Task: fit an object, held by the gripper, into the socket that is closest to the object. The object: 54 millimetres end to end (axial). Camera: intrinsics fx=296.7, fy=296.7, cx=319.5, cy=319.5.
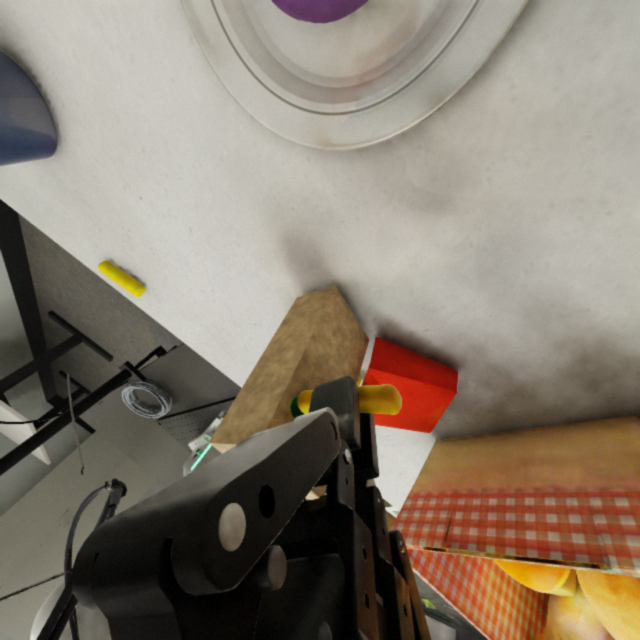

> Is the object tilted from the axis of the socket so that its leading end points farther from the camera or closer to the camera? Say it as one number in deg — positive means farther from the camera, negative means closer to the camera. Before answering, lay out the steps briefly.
Leading end at (303, 403)
50 mm back along its center line: (388, 400)
If it were straight, that would be at (389, 399)
The difference has a component of 0.6 px closer to the camera
At about 0.96 px/mm, that's 0.6 / 0.96 = 0.6 mm
Its tail end leans asin(0.6 / 50) = 1° that way, so its leading end points farther from the camera
=> 1

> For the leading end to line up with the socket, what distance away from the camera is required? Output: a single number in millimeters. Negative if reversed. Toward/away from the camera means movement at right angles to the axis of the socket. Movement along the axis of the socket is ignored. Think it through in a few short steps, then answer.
Leading end at (303, 403), socket at (300, 409)
Gap along the axis ≈ 0.9 mm
Pushed straight in, it lands at (301, 403)
Its miss has a component of 1.8 px farther from the camera
Scale that way ≈ 1.21 px/mm
Offset = 1.8 / 1.21 = 1.5 mm
=> -1.5
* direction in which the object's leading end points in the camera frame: [-0.79, 0.19, 0.58]
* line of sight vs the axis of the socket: 49°
